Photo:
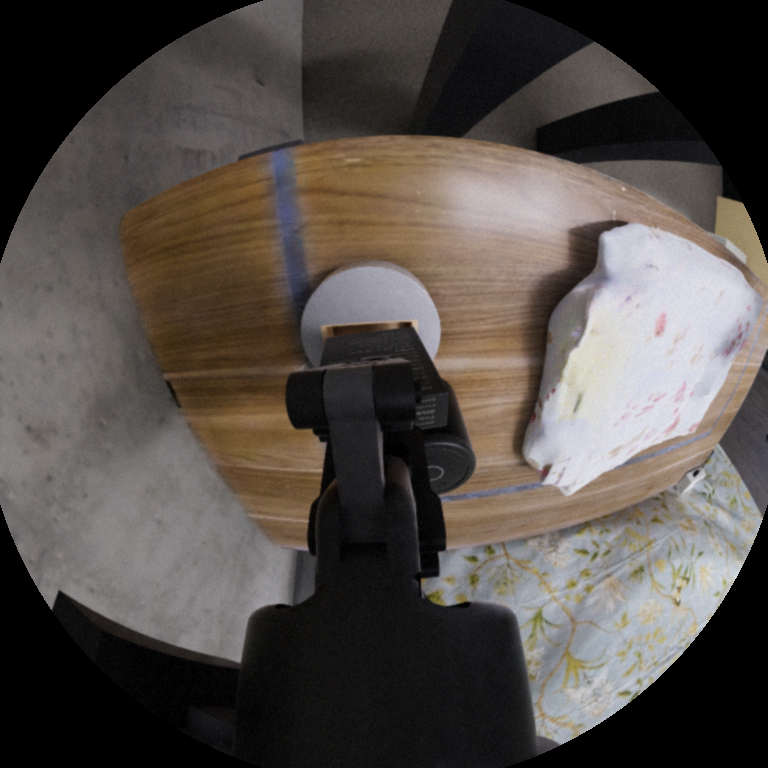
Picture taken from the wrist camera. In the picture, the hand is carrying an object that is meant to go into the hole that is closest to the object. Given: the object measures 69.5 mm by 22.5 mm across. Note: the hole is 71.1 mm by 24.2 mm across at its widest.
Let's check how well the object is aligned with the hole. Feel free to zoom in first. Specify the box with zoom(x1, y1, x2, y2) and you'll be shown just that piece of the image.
zoom(310, 270, 460, 420)
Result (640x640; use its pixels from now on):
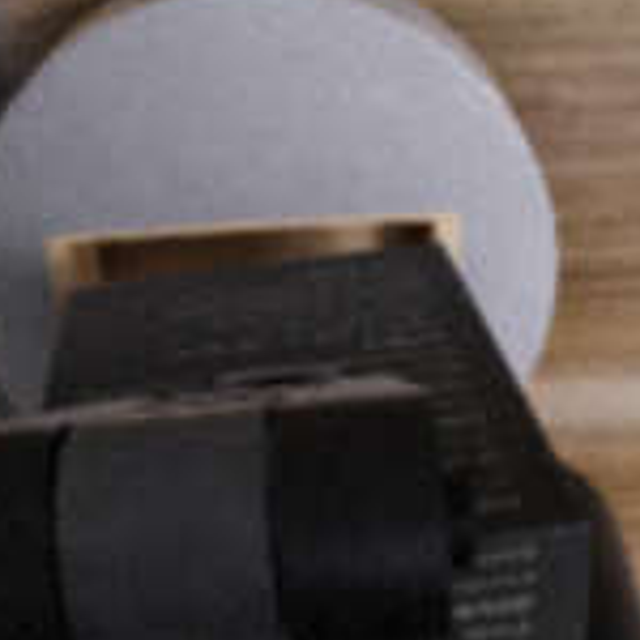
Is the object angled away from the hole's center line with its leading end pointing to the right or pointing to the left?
left
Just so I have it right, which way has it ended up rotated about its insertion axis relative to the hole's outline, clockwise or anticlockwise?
Anticlockwise
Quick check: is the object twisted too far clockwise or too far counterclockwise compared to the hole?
counterclockwise
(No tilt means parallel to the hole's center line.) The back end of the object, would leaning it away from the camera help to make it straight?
Yes
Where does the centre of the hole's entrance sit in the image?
(255, 286)
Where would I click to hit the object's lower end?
(261, 318)
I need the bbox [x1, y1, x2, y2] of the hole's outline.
[68, 220, 437, 351]
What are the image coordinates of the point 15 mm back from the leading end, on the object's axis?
(266, 353)
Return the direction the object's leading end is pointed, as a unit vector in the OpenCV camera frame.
[-0.10, -0.54, 0.84]
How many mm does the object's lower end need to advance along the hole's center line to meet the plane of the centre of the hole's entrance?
14 mm
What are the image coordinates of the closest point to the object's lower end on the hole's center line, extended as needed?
(251, 319)
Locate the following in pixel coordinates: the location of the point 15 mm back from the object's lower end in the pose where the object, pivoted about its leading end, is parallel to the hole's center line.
(257, 357)
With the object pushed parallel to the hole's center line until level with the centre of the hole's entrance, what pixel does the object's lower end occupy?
(264, 285)
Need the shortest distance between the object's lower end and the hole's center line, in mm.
2 mm
